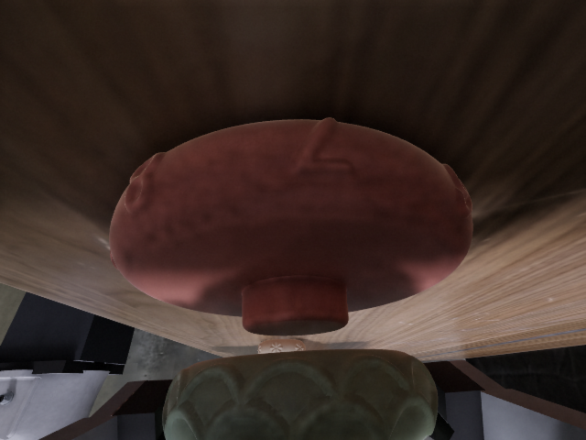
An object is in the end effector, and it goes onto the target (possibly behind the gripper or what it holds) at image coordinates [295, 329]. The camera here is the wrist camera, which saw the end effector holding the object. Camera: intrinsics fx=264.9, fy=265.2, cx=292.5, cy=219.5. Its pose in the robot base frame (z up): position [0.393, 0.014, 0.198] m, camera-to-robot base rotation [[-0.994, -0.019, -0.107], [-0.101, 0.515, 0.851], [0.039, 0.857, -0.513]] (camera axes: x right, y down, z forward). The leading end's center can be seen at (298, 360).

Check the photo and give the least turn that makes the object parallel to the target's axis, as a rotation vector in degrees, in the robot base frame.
[0, 1, 0]
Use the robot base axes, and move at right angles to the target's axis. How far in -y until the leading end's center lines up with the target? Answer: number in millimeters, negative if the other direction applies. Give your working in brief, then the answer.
Move right ≈ -0.4 mm, along [-0.99, -0.12, 0.00]
Move away from the camera ≈ -16.7 mm, along [-0.12, 0.99, 0.00]
y: -0.4 × -0.12 + -16.7 × 0.99 = -16.5 mm
Answer: 16.5
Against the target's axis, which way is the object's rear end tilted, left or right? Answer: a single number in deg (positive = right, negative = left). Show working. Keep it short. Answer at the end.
Leading end at (298, 360)
10 mm back along its center line: (301, 402)
If it were straight, that would be at (300, 402)
The difference has a component of 0.4 px right
At about 3.76 px/mm, that's 0.4 / 3.76 = 0.1 mm
Its rear end leans asin(0.1 / 10) = 1° that way, so its leading end points left
Answer: 1
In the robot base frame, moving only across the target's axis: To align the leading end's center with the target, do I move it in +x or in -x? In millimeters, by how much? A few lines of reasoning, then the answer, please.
Move right ≈ -0.4 mm, along [-0.99, -0.12, 0.00]
Move away from the camera ≈ -16.7 mm, along [-0.12, 0.99, 0.00]
x: -0.4 × -0.99 + -16.7 × -0.12 = 2.4 mm
Answer: +x, 2.4 mm
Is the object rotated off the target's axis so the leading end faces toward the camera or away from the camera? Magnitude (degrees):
0°
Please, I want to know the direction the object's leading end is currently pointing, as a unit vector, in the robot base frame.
[0.01, 0.01, -1.00]
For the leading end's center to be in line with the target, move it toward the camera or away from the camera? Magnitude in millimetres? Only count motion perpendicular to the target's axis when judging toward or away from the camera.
toward, 16.7 mm
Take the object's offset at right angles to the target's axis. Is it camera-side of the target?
No.
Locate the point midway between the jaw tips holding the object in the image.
(299, 392)
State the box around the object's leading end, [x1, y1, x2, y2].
[183, 346, 413, 367]
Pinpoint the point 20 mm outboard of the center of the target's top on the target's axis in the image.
(300, 434)
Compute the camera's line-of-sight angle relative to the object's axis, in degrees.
87°
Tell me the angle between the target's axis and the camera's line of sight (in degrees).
81°
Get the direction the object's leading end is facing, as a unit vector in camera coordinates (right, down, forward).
[-0.05, -0.85, 0.52]
